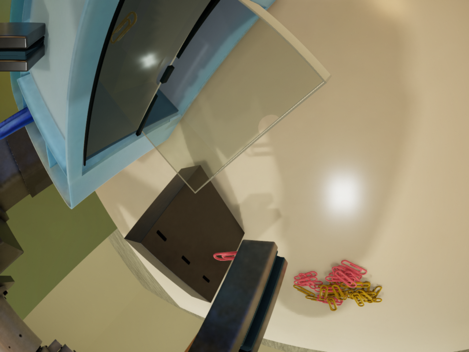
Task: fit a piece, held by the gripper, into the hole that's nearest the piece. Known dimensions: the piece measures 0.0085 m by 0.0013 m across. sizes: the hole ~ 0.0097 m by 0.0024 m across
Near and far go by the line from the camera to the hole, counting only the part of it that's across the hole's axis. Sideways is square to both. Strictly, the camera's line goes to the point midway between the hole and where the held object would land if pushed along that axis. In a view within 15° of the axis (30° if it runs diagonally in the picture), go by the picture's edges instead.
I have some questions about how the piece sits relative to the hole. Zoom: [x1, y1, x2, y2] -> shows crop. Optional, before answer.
[150, 220, 250, 320]
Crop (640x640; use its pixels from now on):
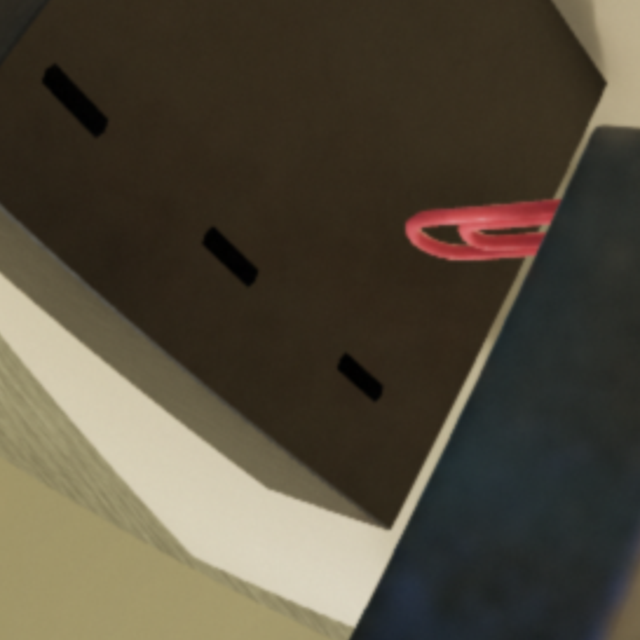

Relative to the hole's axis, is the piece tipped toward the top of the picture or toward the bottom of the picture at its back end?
up

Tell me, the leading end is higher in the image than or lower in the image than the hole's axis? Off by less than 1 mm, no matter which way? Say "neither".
higher

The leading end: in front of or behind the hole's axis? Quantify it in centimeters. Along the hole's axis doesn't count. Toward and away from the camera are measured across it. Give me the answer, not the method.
behind, 0.07 cm

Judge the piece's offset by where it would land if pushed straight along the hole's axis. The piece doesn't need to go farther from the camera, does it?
No, it doesn't.

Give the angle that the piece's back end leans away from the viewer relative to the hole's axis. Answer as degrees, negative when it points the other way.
+5

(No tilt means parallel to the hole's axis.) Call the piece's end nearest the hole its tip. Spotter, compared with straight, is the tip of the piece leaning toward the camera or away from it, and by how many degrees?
Toward the camera, 5°

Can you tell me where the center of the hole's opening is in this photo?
(230, 257)

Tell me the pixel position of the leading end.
(411, 238)

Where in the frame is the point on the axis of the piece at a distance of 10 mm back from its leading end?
(498, 232)

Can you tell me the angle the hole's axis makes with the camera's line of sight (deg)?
43°

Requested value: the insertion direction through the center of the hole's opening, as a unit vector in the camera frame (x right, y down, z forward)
[-0.81, 0.11, 0.57]

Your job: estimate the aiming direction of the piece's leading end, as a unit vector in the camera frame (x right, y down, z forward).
[-0.87, 0.24, 0.42]

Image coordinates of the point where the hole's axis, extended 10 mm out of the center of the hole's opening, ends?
(294, 272)

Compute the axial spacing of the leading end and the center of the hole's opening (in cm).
2.42 cm

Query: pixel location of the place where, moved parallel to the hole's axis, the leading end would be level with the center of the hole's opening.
(245, 207)

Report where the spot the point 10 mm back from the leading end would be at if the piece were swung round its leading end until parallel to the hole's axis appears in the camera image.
(491, 251)

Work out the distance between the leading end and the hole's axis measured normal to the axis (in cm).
0.58 cm
